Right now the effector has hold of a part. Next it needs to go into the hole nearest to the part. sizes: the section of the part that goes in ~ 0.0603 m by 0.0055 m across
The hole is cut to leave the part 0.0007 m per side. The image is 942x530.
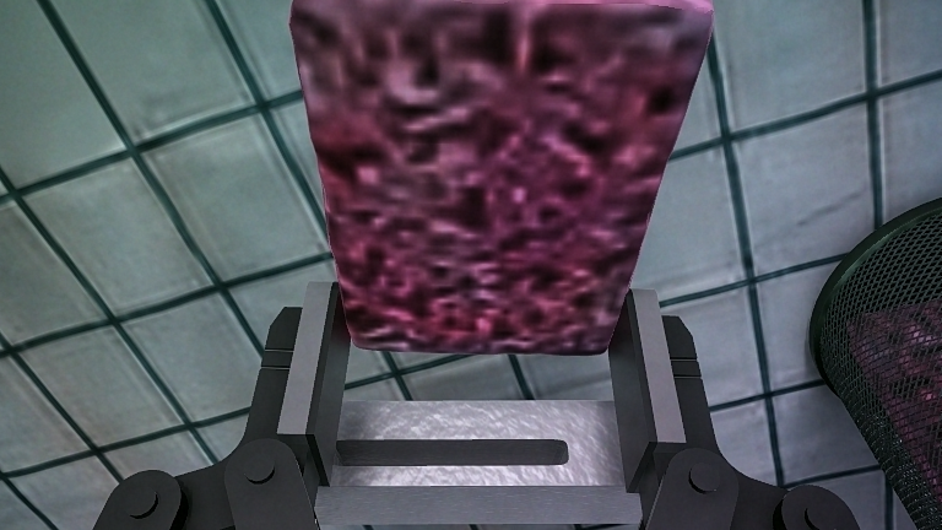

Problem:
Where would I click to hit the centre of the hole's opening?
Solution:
[449, 452]
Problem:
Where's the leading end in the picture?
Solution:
[480, 348]
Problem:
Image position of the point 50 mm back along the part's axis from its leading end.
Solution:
[489, 196]
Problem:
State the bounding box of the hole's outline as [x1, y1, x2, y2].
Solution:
[328, 439, 569, 466]
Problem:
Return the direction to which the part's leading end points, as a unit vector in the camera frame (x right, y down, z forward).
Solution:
[-0.02, 0.64, 0.77]
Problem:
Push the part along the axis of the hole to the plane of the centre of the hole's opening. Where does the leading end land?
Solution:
[479, 391]
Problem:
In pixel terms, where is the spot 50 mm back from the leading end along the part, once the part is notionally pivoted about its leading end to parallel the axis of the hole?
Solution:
[484, 235]
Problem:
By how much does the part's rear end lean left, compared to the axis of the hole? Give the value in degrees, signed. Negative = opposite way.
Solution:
-1
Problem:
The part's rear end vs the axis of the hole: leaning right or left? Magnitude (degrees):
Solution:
right, 1°
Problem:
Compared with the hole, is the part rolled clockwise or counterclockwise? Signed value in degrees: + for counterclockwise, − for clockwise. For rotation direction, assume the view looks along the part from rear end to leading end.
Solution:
-1
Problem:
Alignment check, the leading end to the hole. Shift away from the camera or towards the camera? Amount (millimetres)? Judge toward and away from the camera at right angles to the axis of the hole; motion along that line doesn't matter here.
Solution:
towards, 16.5 mm
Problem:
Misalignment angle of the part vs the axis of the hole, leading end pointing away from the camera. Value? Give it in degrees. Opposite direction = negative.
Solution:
-10
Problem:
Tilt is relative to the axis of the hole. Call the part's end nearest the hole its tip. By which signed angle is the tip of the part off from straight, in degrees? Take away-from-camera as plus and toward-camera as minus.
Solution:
-10°
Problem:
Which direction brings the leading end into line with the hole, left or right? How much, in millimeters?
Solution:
left, 8.2 mm
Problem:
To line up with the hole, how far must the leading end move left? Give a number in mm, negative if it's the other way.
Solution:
8.2
